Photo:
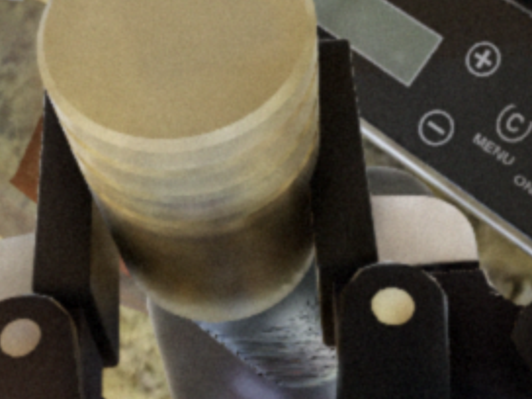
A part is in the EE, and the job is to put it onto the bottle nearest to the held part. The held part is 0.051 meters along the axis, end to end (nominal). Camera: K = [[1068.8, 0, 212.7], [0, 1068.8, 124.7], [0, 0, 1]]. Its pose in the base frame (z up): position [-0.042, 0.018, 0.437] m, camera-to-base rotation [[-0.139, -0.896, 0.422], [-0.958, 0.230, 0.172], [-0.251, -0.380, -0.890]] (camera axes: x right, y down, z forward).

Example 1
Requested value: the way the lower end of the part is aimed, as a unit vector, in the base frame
[-0.12, 0.17, -0.98]
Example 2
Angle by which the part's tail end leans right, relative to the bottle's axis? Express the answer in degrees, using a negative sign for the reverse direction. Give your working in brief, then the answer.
Lower end at [218, 227]
50 mm back along its center line: [175, 30]
If it were straight, that would be at [104, 91]
The difference has a component of 66.0 px right
At about 8.79 px/mm, that's 66.0 / 8.79 = 7.5 mm
Its tail end leans asin(7.5 / 50) = 9° that way, so its lower end points left
Answer: 9
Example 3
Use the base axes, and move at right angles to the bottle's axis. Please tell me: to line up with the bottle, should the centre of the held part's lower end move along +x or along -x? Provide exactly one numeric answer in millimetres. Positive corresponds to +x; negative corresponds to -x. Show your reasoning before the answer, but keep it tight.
Move right ≈ -0.7 mm, along [-0.14, -0.99, 0.00]
Move down in the image ≈ -2.1 mm, along [-0.99, 0.14, 0.00]
x: -0.7 × -0.14 + -2.1 × -0.99 = 2.2 mm
Answer: 2.2
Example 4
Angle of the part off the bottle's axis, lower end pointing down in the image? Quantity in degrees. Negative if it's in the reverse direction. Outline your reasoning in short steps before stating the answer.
Lower end at [218, 227]
50 mm back along its center line: [175, 30]
If it were straight, that would be at [104, 91]
The difference has a component of 57.3 px up in the image
At about 8.22 px/mm, that's 57.3 / 8.22 = 7.0 mm
Its tail end leans asin(7.0 / 50) = 8° that way, so its lower end points down in the image
Answer: 8
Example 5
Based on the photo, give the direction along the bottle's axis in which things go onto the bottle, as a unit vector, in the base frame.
[0.00, 0.00, -1.00]
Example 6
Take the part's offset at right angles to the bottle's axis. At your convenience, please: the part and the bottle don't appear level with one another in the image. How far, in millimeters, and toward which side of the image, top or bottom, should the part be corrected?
Toward the top, 2.1 mm
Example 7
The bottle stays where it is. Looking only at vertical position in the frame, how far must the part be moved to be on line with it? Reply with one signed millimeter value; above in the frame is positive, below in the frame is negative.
+2.1 mm
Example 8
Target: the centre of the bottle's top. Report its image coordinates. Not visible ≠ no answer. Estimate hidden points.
[240, 245]
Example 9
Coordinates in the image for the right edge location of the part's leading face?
[319, 226]
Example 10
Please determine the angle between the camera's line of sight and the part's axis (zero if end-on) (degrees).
26°
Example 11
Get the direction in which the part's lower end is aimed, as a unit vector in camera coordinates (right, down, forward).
[0.10, 0.52, 0.85]
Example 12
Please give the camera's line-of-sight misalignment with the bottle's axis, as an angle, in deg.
21°
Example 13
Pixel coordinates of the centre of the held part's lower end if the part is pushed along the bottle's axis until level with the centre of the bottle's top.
[244, 257]
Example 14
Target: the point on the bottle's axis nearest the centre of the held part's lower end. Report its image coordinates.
[214, 214]
